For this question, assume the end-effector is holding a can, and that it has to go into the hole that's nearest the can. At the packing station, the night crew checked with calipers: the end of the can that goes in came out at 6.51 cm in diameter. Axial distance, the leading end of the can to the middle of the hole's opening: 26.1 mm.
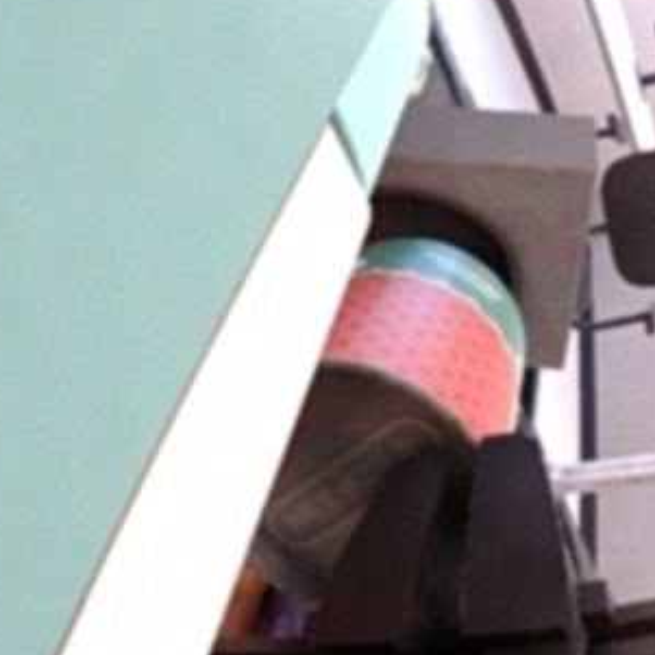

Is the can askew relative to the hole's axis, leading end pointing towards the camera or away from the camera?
away
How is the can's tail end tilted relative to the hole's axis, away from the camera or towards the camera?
towards
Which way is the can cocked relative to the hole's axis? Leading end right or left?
right
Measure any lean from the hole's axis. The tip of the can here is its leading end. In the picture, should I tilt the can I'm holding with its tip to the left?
Yes
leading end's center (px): (415, 342)
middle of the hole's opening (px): (405, 273)
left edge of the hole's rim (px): (302, 251)
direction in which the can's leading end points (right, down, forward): [0.19, -0.24, 0.95]
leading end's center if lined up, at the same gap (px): (391, 337)
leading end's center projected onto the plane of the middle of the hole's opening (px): (427, 277)
